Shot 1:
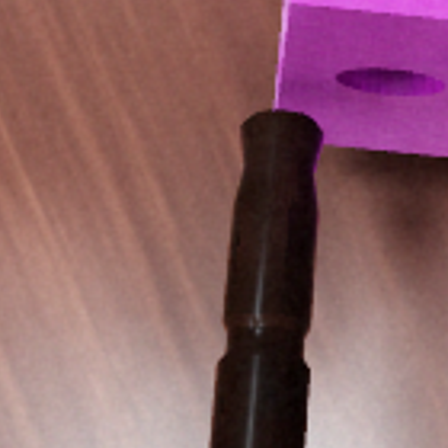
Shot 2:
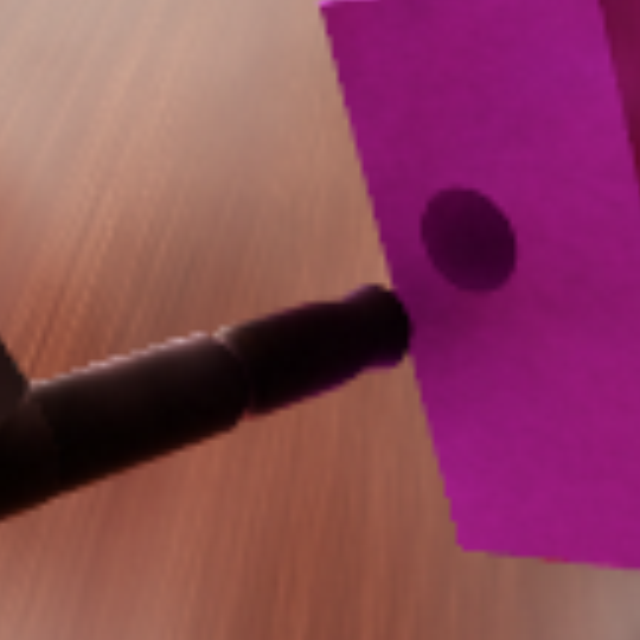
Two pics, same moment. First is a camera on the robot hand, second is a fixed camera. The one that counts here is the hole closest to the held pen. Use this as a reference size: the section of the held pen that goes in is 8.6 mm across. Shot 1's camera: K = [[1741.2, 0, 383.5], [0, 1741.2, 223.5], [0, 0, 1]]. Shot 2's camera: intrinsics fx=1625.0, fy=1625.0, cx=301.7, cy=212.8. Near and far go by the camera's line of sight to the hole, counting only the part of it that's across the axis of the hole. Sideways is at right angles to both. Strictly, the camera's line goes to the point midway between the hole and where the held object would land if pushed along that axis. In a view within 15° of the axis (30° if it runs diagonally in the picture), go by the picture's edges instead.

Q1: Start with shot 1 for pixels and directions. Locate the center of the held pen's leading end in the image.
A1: [282, 123]
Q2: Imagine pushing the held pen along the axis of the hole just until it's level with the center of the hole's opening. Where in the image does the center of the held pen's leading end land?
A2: [285, 88]
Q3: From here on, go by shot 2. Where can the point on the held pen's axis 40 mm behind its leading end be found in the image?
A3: [62, 434]
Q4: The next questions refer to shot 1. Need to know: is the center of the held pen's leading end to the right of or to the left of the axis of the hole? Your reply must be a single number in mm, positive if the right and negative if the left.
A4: -9.7
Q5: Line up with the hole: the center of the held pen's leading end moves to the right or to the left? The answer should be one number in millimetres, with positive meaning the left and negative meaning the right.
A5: -9.7
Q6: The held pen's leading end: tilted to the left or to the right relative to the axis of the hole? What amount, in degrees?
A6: left, 1 degree
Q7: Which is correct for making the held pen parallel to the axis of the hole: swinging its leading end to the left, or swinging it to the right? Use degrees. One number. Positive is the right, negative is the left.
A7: 1
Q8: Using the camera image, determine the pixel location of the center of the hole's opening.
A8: [390, 82]
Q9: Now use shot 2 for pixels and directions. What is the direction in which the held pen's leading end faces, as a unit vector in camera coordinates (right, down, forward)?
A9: [0.64, -0.16, 0.75]
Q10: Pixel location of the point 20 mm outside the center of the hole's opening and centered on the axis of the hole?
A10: [336, 326]
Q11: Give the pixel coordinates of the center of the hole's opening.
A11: [468, 240]
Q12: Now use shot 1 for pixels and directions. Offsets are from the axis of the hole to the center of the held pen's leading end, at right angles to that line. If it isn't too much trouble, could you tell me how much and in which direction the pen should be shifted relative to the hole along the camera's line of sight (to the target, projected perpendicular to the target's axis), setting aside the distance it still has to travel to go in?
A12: 6.5 mm toward the camera
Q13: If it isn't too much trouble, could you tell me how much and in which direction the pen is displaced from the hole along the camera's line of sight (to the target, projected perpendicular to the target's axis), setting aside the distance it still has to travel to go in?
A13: 6.5 mm away from the camera
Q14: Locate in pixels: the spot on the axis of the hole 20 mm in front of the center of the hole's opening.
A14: [372, 298]
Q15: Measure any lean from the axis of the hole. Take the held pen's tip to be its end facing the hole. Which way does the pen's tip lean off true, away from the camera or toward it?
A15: Away
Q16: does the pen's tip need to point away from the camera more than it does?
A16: no
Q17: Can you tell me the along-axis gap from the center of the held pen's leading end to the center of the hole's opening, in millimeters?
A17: 3.4 mm
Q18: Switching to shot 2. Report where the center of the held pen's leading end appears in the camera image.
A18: [382, 324]
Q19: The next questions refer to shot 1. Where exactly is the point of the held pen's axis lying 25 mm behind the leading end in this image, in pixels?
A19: [262, 378]
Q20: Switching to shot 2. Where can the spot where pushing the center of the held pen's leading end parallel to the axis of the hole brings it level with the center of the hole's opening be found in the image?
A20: [403, 310]
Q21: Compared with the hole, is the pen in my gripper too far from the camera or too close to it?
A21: It's too far from the camera.
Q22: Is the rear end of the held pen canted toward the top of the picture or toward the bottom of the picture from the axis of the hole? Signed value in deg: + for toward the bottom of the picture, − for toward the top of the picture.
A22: -9
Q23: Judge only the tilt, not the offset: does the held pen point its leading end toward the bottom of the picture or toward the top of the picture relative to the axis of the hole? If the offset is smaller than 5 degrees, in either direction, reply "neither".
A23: down
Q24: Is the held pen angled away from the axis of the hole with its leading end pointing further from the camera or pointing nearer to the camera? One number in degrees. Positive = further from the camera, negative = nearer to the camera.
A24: 5
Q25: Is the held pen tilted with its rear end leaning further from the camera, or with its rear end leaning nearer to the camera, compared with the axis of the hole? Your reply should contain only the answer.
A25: nearer
